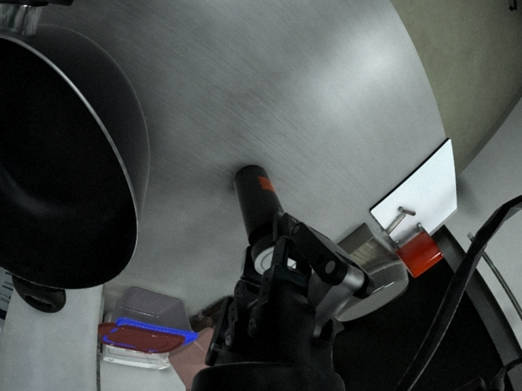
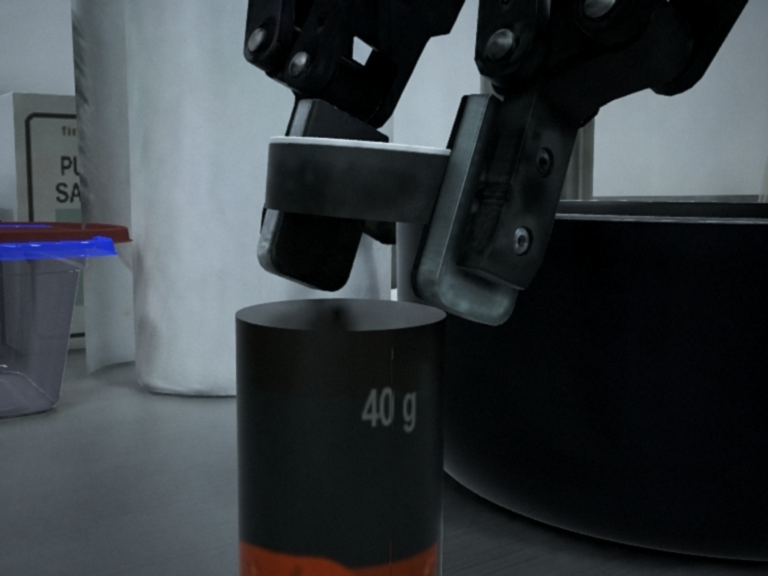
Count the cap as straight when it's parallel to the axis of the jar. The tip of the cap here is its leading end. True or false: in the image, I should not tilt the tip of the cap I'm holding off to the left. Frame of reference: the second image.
True
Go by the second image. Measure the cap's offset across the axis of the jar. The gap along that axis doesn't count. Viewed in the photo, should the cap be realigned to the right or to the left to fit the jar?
Left
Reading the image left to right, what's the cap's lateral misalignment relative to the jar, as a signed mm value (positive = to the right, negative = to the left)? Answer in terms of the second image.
+5.8 mm
